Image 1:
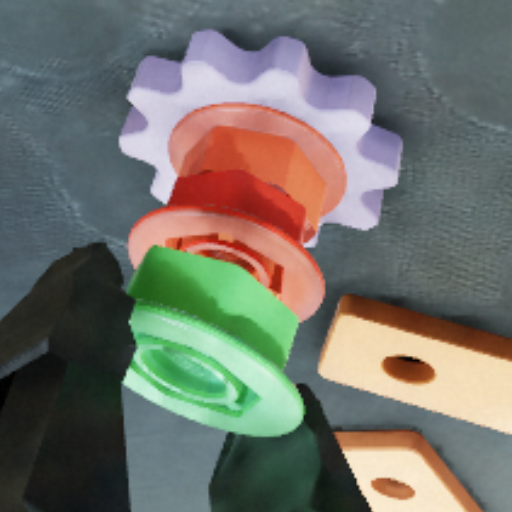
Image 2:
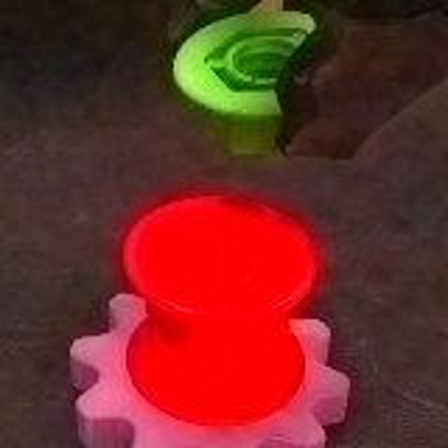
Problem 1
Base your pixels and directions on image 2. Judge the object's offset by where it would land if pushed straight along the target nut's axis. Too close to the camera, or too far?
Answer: Too far.

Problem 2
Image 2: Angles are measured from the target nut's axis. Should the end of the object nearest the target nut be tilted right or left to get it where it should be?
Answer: left

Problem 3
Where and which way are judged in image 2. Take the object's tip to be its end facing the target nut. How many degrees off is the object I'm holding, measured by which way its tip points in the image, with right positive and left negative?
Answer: 8°

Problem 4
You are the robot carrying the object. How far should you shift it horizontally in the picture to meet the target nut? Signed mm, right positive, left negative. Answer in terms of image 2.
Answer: -7 mm

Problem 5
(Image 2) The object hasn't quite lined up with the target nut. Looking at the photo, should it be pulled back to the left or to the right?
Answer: It should be pulled back to the left.

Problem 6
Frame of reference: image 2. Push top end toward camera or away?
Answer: away

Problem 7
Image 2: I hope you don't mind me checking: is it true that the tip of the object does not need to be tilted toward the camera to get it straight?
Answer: No
